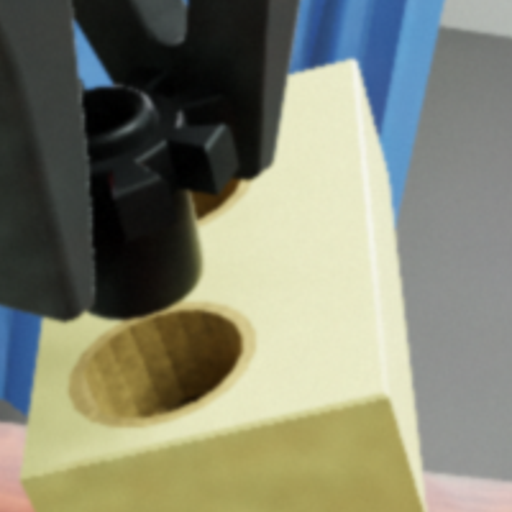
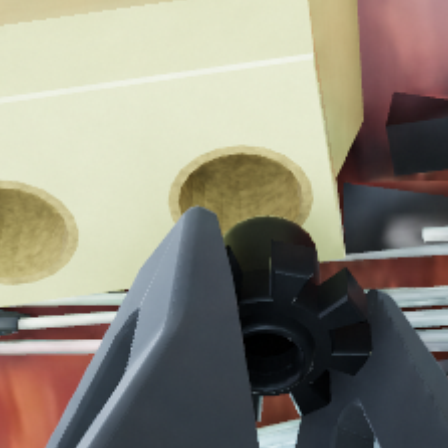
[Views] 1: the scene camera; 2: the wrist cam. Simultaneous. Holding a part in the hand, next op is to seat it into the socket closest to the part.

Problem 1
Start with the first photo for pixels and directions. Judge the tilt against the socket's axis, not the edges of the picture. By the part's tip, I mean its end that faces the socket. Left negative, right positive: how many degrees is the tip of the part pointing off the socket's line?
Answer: -5°

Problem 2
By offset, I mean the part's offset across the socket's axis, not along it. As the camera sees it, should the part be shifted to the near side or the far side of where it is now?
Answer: the far side

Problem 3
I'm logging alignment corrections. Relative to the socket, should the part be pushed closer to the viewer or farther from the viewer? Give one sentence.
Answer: It should be pushed farther from the viewer.

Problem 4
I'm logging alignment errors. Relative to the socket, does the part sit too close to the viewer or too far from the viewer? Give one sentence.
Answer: It sits too close to the viewer.

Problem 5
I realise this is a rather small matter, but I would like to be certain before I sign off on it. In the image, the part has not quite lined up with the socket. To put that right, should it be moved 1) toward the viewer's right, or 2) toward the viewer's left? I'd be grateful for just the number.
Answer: 2
